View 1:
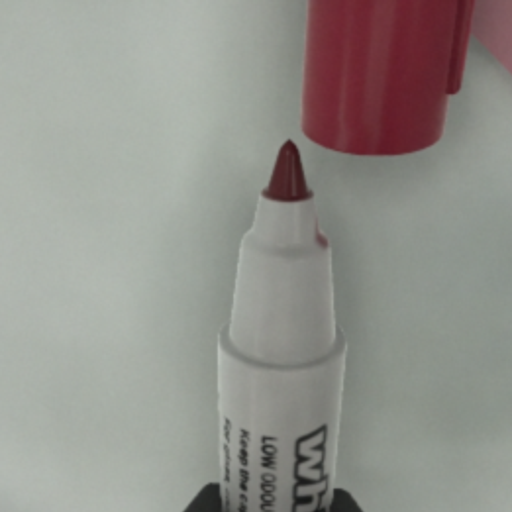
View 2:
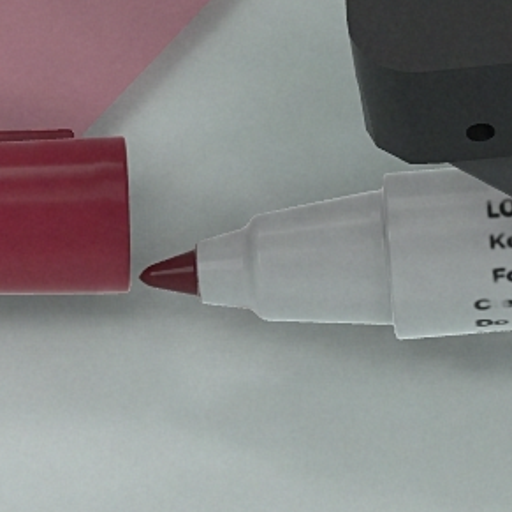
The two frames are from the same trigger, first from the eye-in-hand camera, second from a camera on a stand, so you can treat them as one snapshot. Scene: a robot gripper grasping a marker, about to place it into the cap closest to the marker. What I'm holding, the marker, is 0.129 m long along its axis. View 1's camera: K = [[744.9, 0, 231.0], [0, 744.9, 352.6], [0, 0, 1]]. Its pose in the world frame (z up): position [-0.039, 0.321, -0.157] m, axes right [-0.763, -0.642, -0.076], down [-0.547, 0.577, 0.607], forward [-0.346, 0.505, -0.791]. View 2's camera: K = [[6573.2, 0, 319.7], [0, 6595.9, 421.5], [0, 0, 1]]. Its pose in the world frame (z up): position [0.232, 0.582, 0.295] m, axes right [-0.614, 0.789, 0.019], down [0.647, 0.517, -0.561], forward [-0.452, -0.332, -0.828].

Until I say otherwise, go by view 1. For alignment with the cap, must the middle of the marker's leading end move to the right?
yes
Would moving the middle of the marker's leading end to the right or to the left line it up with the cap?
right
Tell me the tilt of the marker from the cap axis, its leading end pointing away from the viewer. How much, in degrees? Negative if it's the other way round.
6
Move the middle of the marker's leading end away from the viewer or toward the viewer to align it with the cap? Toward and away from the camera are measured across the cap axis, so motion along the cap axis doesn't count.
away
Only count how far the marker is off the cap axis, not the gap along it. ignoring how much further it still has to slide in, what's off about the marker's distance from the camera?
it's too close
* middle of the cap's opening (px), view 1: (371, 128)
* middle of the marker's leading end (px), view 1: (289, 138)
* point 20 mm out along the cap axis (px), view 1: (355, 283)
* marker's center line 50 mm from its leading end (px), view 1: (275, 483)
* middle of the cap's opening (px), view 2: (127, 214)
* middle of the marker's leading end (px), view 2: (137, 277)
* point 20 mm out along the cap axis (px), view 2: (327, 208)
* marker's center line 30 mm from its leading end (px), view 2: (439, 252)
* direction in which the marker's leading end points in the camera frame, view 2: [-1.00, 0.08, 0.04]
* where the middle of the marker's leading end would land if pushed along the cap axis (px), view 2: (130, 277)
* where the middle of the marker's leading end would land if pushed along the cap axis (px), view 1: (289, 132)
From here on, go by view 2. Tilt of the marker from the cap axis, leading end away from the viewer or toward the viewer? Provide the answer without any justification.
away
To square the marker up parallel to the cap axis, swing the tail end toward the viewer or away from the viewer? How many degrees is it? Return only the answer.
away, 5°
